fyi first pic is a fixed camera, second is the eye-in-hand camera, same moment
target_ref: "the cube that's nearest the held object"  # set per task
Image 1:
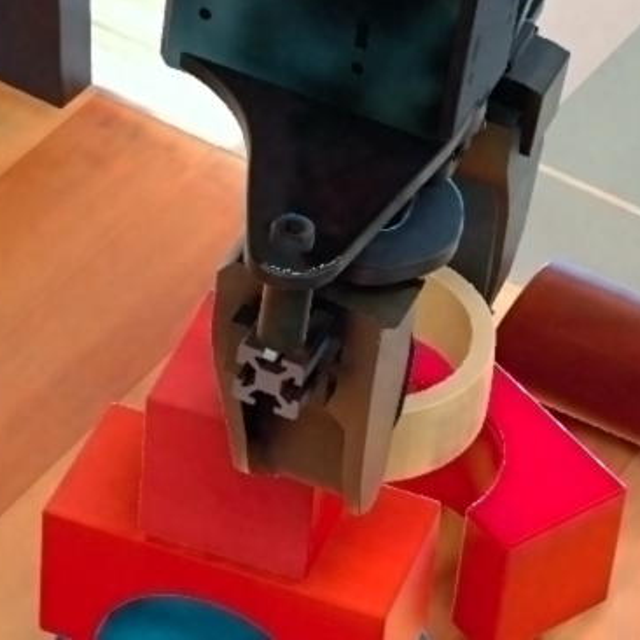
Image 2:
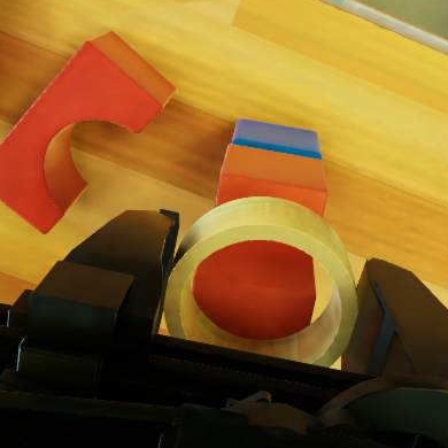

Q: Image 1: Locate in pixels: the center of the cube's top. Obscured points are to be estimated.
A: (261,364)

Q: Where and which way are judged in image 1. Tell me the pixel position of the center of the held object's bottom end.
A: (360,394)

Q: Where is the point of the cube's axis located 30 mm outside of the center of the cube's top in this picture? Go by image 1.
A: (274,222)

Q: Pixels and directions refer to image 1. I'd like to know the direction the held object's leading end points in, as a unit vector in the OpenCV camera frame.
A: [-0.09, 0.77, 0.64]

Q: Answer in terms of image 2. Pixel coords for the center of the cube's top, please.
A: (246,338)

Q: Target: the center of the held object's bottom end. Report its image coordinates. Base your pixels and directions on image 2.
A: (261,278)

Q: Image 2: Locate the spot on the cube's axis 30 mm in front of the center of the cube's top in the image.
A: (240,423)

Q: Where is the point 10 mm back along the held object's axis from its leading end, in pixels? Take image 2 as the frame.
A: (260,300)

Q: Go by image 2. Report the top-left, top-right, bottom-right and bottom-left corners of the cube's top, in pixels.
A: (193,276), (318,295), (295,396), (179,379)

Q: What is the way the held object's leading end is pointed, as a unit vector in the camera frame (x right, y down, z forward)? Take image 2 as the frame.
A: [0.03, -0.39, 0.92]

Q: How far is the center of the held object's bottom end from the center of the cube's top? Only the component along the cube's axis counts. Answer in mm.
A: 0.7 mm

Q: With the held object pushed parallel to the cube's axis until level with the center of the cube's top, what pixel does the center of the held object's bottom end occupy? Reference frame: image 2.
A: (261,277)

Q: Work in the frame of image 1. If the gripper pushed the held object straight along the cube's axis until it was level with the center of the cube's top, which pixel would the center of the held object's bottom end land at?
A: (359,397)

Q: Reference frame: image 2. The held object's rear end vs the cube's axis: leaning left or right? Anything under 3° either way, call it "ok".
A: ok

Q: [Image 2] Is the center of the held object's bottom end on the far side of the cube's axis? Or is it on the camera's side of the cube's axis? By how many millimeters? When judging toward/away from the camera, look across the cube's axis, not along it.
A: 17.0 mm to the camera's side

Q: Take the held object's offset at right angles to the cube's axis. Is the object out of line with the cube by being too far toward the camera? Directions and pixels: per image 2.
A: Yes

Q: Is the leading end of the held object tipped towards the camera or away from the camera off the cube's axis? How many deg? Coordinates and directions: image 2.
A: 1° towards

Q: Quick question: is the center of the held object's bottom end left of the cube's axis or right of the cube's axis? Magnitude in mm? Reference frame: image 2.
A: 2.7 mm right

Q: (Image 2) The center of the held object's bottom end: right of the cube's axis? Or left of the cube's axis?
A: right

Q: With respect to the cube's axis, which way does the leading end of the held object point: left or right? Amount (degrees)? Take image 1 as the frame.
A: 1° right
